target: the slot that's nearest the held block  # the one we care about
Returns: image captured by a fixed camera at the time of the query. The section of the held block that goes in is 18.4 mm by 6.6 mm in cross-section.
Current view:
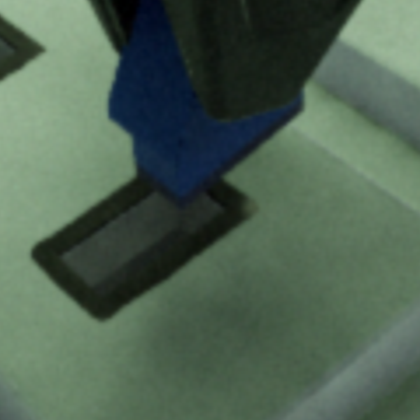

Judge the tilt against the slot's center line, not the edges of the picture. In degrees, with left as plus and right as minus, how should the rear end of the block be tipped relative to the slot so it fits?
-3.8°
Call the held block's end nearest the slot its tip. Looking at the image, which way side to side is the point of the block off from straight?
Right
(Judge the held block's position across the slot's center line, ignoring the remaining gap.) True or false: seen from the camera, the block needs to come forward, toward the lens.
True
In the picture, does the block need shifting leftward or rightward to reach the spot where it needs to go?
It needs shifting leftward.
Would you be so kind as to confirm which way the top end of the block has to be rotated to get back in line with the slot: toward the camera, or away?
Away
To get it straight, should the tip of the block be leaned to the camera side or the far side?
Lean it 5.0° to the camera side.
